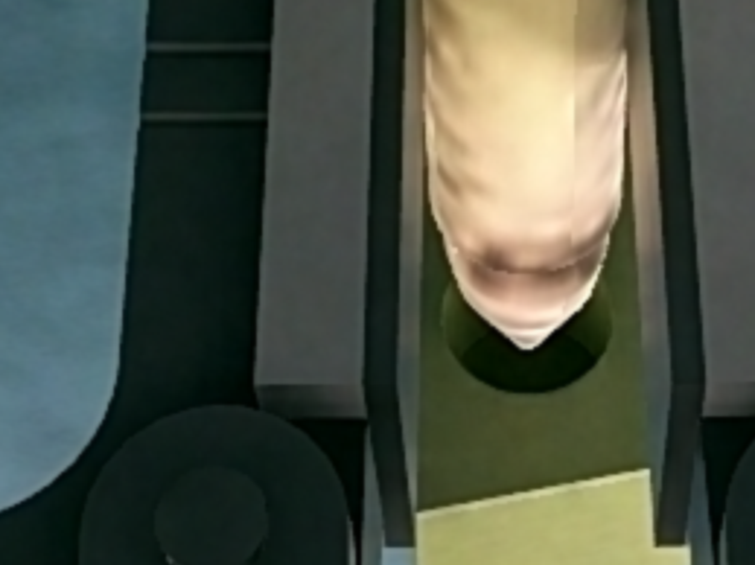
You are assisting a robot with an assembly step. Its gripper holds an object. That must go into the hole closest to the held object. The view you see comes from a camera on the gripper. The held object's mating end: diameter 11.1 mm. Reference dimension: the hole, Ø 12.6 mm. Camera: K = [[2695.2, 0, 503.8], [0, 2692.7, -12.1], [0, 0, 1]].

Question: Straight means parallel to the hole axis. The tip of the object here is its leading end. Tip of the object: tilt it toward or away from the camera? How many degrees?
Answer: Away, 5°
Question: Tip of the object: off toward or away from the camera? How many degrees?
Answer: Toward, 5°
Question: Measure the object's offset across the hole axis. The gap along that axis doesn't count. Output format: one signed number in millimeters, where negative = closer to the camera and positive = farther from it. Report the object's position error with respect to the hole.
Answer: -4
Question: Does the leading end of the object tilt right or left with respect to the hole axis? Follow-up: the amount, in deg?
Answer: right, 1 degree
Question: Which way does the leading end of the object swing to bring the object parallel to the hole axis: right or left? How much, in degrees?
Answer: left, 1 degree
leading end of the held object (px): (527,339)
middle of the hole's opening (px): (527,314)
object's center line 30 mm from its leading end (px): (524,99)
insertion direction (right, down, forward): [0.00, 0.53, 0.85]
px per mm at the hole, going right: 13.7
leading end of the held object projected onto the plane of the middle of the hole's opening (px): (527,361)
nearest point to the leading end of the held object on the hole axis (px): (527,291)
